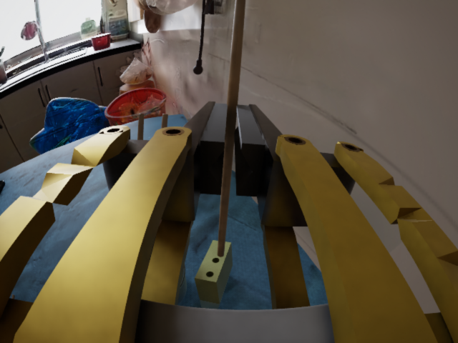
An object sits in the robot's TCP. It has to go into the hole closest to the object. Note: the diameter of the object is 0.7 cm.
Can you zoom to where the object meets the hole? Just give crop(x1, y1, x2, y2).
crop(190, 200, 290, 300)
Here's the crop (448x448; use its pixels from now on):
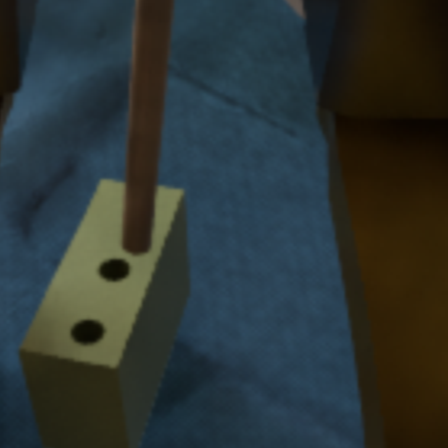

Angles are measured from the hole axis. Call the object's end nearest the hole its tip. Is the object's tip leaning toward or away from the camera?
It's leaning away from the camera.

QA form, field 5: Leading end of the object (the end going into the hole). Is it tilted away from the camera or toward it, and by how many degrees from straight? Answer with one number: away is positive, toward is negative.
12°

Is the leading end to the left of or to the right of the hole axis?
right

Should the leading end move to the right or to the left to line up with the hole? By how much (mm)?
5.6 mm left

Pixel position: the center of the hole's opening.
(114, 269)

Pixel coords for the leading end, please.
(136, 244)

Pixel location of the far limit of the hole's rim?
(113, 258)

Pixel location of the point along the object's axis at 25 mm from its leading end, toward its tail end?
(141, 176)

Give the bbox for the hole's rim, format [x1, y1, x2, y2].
[98, 258, 130, 281]

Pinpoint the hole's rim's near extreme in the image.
(115, 281)

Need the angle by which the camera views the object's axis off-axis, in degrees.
35

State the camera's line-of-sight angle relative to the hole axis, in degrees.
45

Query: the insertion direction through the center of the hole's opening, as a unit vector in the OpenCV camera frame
[0.05, 0.93, 0.36]

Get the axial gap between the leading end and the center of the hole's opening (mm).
8.7

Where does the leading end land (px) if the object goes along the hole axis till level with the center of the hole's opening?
(139, 270)
